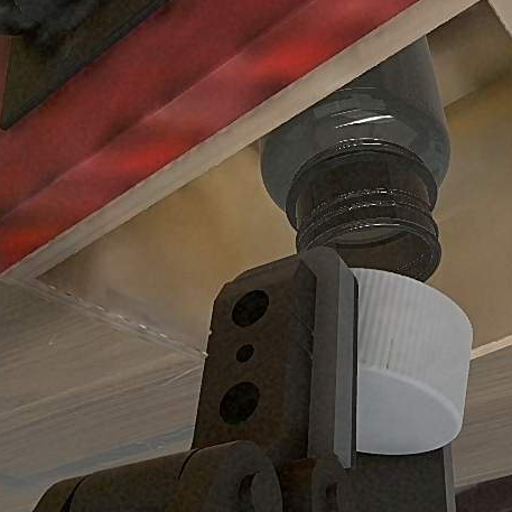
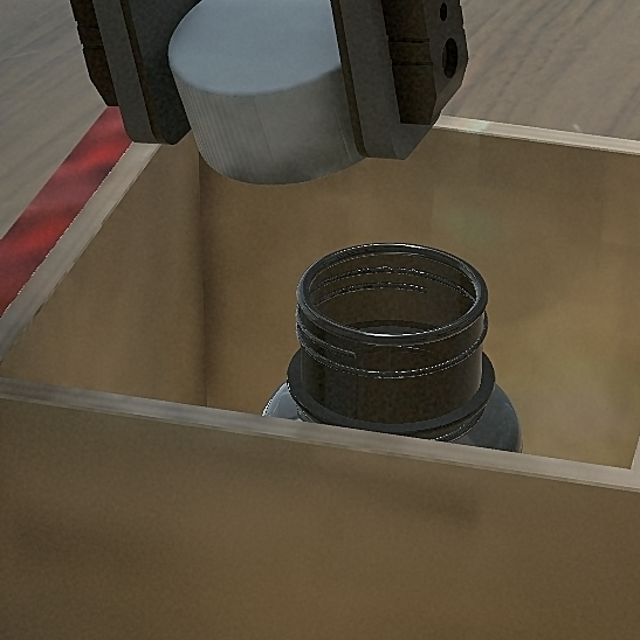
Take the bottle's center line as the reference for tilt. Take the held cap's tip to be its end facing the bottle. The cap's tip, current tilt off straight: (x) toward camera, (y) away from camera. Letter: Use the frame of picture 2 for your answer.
y
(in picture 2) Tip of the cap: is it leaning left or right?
Right.
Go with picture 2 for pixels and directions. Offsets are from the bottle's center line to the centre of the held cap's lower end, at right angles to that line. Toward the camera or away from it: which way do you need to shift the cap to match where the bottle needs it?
Toward
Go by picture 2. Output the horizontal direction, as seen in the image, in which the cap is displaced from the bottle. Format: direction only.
left
